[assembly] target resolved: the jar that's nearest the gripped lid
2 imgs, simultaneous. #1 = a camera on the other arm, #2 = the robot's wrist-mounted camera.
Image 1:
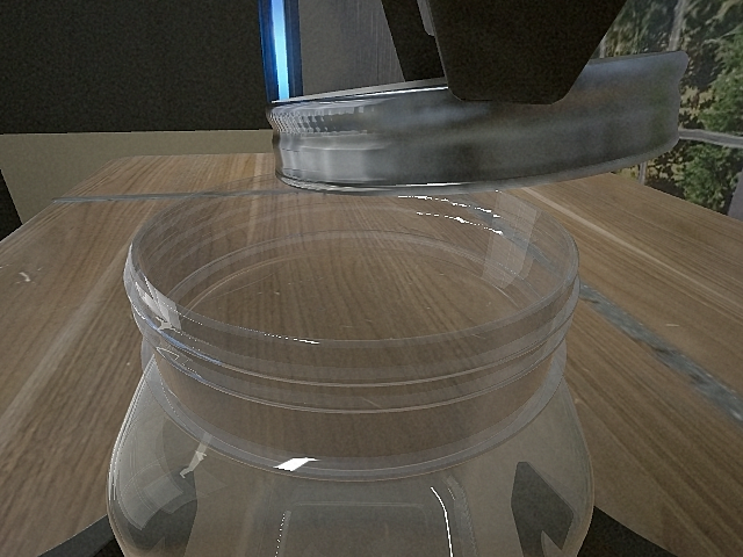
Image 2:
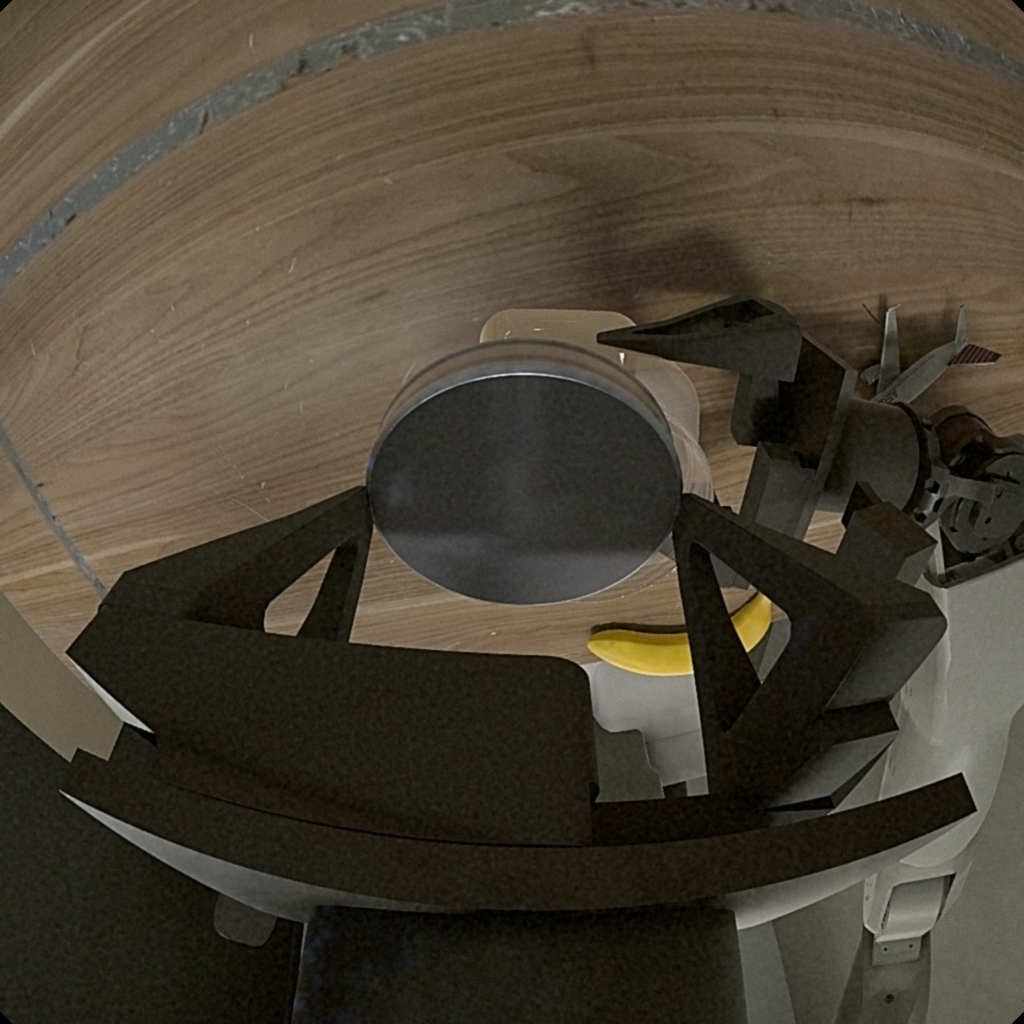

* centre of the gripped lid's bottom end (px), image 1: (457, 148)
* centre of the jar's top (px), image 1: (357, 218)
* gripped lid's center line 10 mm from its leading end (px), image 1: (456, 102)
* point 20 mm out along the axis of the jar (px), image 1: (357, 106)
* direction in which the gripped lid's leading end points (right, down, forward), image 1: [0.12, 0.90, 0.42]
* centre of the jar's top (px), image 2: (603, 522)
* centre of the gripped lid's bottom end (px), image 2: (524, 476)
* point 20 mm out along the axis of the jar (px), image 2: (615, 562)
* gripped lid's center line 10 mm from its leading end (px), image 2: (524, 500)
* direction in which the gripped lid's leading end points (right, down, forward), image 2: [0.03, -0.69, 0.72]
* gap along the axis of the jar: 8 mm
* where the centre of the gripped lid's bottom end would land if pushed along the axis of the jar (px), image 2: (522, 462)
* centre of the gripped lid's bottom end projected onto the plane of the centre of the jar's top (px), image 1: (453, 181)
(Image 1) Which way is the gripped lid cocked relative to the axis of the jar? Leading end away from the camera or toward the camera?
toward
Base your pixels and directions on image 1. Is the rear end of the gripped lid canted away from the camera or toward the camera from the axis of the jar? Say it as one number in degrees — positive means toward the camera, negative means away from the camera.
-3
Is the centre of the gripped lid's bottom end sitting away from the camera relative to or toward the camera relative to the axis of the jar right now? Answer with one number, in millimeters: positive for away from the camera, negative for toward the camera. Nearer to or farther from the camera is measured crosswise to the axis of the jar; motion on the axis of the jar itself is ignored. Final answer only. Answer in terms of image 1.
29
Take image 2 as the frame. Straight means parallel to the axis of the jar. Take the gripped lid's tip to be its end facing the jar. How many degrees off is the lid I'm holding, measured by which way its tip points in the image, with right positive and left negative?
6°
